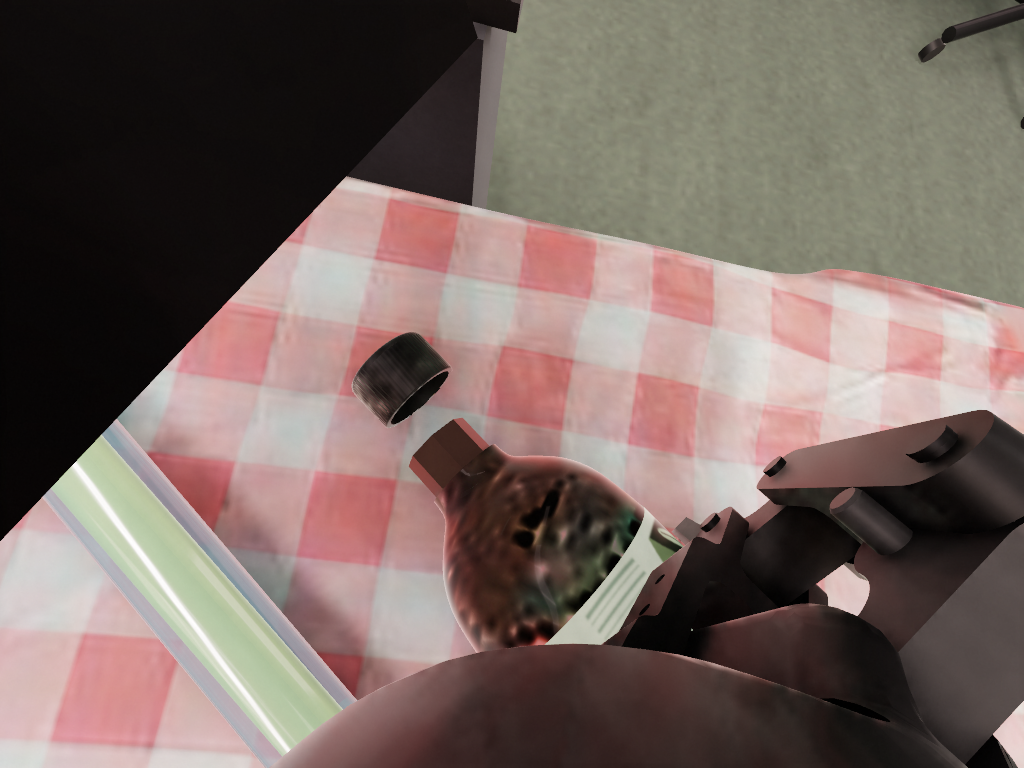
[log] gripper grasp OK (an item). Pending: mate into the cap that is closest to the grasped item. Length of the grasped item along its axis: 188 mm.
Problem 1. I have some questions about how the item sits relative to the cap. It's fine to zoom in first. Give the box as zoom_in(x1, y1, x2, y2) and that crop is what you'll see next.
zoom_in(320, 280, 700, 660)
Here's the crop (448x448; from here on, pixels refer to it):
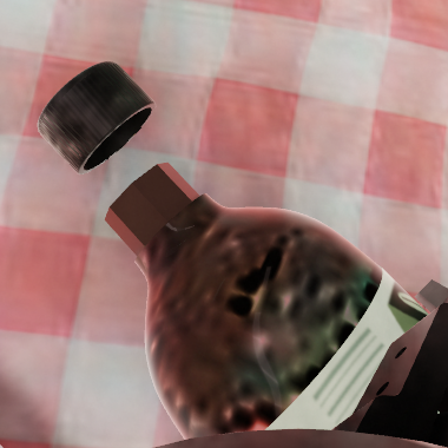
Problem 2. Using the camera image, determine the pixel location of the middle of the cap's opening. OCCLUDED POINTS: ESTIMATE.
(118, 139)
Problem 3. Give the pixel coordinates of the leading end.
(136, 190)
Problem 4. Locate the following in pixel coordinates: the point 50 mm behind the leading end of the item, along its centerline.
(264, 326)
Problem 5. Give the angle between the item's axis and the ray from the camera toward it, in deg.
78°
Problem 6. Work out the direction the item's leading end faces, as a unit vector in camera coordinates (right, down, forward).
[-0.70, -0.69, 0.18]
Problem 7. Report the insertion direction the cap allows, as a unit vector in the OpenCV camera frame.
[-0.70, -0.71, 0.07]
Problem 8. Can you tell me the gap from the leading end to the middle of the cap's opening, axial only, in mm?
13.4 mm
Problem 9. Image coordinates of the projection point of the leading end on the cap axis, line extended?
(152, 173)
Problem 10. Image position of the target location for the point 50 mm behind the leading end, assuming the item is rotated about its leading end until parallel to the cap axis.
(262, 322)
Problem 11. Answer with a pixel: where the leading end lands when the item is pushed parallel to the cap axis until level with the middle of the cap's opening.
(103, 156)
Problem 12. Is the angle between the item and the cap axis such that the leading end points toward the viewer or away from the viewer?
away
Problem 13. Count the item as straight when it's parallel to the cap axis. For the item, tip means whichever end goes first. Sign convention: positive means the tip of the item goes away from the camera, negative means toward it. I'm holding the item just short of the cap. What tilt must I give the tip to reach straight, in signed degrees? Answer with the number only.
-6
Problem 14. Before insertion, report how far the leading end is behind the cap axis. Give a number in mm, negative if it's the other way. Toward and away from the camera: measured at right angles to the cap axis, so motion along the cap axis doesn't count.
4.0
